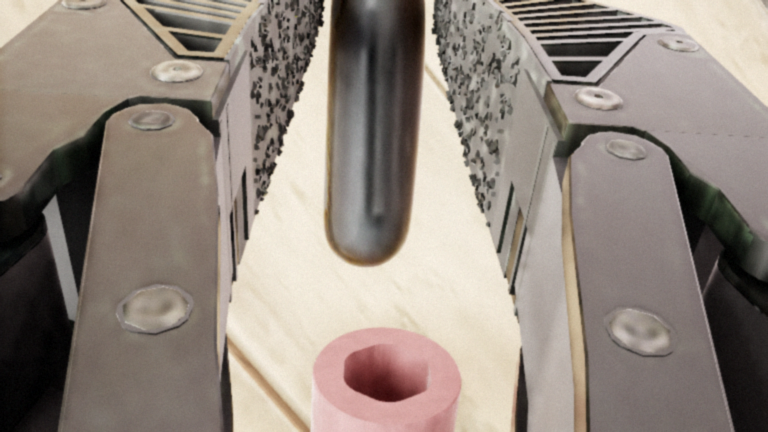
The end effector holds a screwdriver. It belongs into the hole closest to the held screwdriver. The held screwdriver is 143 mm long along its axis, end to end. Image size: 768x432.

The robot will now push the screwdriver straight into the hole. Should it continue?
Not yet. Swing the screwdriver's rear end 9.3° toward the viewer, pivoting on its leading end. Move the screwdriver 0.0073 m to the right. Then push it straight in.
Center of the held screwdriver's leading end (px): (363, 263)
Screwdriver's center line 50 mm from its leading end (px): (375, 31)
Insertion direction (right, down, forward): [-0.07, 0.89, 0.46]
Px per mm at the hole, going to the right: 4.1
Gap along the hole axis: 0.0301 m
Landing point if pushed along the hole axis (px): (357, 370)
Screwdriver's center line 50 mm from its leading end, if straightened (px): (378, 37)
